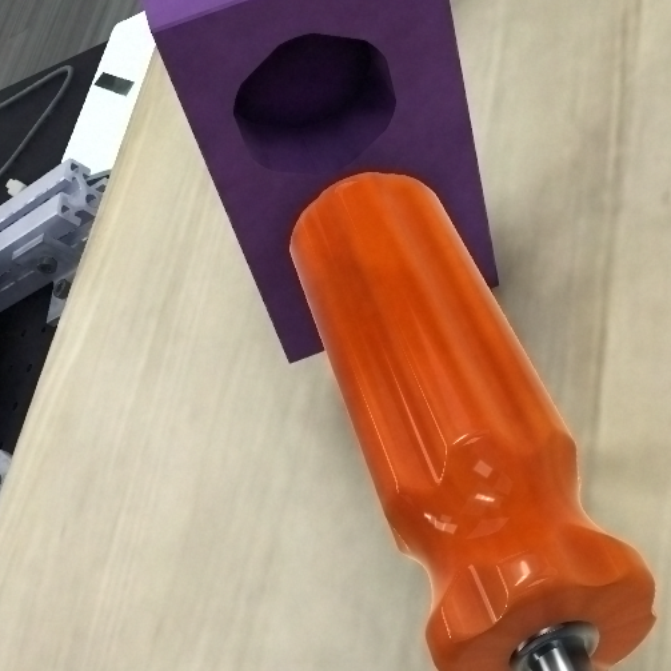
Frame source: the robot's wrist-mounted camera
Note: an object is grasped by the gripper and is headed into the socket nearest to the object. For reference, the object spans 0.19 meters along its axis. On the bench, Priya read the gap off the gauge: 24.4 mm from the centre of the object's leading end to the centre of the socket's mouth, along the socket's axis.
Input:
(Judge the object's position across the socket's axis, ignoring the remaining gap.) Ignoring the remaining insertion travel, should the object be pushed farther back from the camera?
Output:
No.

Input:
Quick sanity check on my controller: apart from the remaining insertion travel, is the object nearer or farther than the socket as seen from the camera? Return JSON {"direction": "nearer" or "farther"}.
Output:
{"direction": "farther"}

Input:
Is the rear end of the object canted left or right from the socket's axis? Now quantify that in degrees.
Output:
0°

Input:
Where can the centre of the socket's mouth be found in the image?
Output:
(316, 107)

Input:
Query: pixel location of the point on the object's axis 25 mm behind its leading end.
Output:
(403, 317)

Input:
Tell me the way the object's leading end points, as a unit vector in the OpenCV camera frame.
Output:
[-0.27, -0.62, 0.74]

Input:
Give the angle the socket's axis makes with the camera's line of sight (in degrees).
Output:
36

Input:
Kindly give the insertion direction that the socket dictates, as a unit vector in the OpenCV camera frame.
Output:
[-0.28, -0.63, 0.73]

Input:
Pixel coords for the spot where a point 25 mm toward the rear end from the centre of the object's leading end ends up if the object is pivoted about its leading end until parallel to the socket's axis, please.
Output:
(404, 318)

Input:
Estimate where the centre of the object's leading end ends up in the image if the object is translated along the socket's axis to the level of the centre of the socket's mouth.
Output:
(327, 151)
